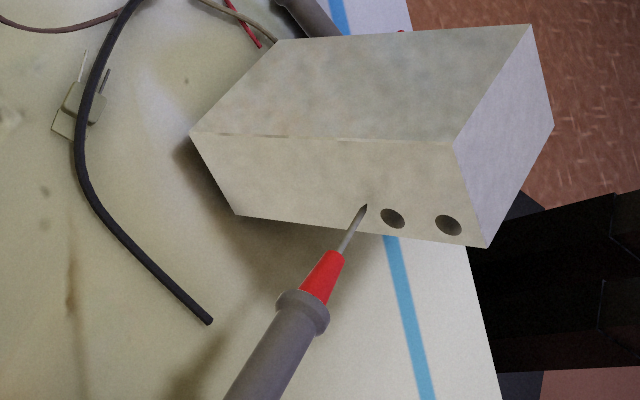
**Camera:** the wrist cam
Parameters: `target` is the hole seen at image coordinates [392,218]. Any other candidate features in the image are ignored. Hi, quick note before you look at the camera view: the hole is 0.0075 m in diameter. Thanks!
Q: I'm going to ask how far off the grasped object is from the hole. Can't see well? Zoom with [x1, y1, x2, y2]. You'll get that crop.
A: [310, 150, 450, 290]
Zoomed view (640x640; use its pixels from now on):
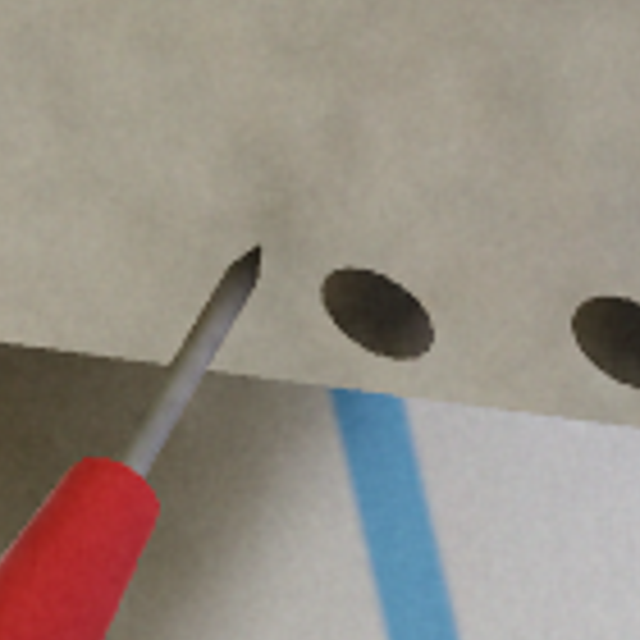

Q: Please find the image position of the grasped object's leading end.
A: (261, 242)

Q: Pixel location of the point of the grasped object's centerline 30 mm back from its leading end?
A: (54, 591)

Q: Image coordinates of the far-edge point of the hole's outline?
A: (355, 343)

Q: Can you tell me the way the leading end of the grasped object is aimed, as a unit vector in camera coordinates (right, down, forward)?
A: [0.42, -0.63, 0.66]

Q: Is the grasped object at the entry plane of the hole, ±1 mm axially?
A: Yes

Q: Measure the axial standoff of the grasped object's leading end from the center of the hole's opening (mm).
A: 0.1 mm

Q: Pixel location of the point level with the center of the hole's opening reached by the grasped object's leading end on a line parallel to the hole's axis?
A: (262, 241)

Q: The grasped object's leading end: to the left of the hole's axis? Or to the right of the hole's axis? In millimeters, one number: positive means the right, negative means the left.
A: -8.1

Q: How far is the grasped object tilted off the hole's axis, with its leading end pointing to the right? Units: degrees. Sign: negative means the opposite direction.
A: -3

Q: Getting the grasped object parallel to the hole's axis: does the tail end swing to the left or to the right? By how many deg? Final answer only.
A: Left, 3 deg

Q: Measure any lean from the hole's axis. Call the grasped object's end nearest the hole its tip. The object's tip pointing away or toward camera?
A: away

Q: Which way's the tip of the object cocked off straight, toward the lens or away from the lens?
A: Away

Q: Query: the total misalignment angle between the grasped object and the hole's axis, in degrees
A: 8 deg

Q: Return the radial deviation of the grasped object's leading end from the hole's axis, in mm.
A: 8.1 mm
